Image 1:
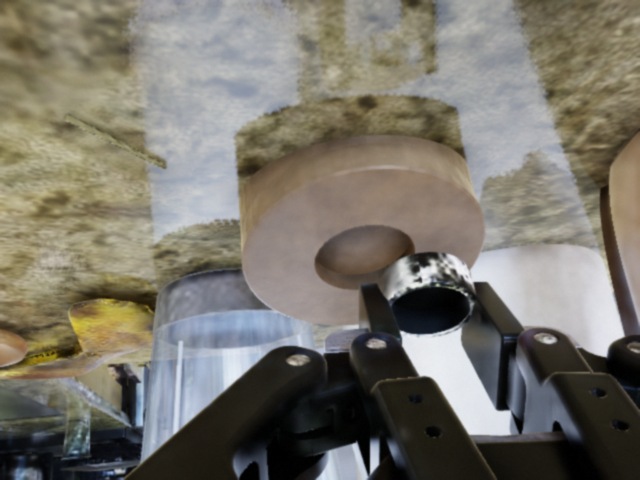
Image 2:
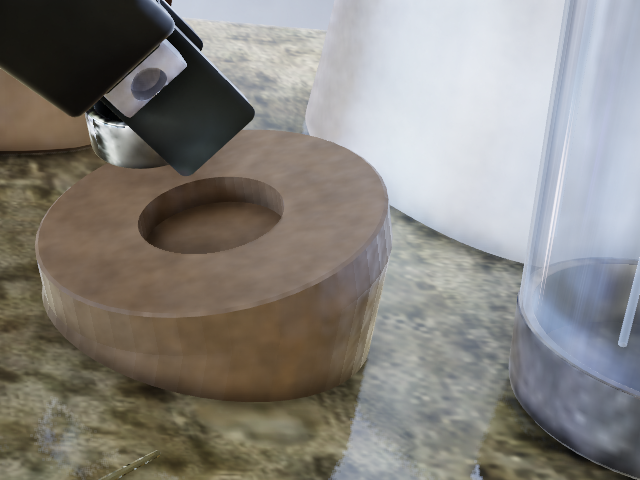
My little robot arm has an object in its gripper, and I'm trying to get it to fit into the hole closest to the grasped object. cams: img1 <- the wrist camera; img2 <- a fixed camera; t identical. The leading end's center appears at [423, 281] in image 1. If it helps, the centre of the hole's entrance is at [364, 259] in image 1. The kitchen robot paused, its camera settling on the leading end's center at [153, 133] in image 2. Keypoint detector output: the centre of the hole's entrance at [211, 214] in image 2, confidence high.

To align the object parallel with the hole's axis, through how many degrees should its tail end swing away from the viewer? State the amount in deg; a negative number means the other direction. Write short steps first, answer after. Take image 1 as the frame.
If it were straight, the object would be seen about 56° from end-on
It's seen about 53° from end-on
Its tail end leans 56 - 53 = 3° toward the viewer, so its leading end points away from the viewer
Final answer: 3
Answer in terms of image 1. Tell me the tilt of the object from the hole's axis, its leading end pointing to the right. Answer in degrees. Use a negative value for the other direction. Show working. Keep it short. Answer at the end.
Leading end at [423, 281]
10 mm back along its center line: [428, 308]
If it were straight, that would be at [431, 309]
The difference has a component of 3.0 px to the left
At about 3.48 px/mm, that's 3.0 / 3.48 = 0.9 mm
Its tail end leans asin(0.9 / 10) = 5° that way, so its leading end points to the right
Final answer: 5
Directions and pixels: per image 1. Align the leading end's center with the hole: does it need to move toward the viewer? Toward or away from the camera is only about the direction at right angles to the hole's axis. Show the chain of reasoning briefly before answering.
Image 1: leading end at [423, 281], hole at [364, 259]
Image 2: leading end at [153, 133], hole at [211, 214]
Let g be the gap along the axis, d the offset away from image 1's camera, and s the offset to the right in image 1
s ≈ 16.1 mm
In image 1 it looks 10.3 mm out along the axis: 0.79 g + 0.62 d - 0.03 s = 10.3
In image 2 it looks -9.8 mm across the axis (right is positive): 0.88 d - 0.47 s = -9.8
Solving: g = 15.6 mm, d = -2.5 mm
Final answer: no
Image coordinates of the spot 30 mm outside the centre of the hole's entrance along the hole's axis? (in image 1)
[381, 338]
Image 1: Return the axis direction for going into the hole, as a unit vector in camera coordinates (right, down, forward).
[-0.11, -0.75, 0.65]
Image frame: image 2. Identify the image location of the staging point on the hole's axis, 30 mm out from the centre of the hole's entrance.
[190, 95]
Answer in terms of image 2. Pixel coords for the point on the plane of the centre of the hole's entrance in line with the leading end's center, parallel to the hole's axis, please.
[164, 193]
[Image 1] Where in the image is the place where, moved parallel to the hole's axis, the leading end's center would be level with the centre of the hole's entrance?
[412, 242]
